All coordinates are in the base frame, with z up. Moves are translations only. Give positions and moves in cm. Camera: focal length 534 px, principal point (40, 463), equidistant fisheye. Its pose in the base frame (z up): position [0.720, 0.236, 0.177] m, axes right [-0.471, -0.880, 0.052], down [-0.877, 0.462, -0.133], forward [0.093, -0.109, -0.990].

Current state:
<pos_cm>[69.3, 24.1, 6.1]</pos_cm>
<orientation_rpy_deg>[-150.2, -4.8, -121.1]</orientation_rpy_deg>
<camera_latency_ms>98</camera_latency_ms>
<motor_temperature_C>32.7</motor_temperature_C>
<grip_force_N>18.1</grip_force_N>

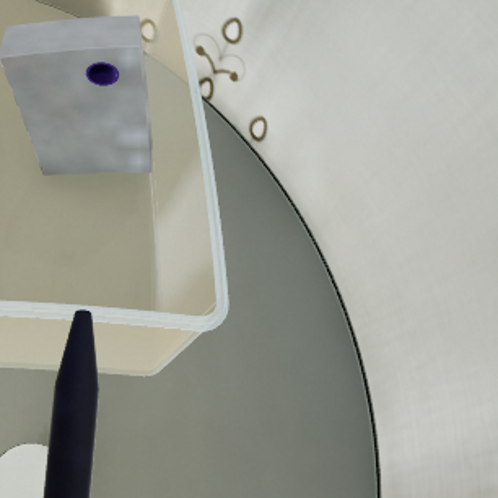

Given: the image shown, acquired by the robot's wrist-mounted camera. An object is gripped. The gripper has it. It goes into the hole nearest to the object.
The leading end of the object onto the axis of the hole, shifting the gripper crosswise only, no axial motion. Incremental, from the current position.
[0.0, 0.0, -0.4]
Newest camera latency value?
98 ms
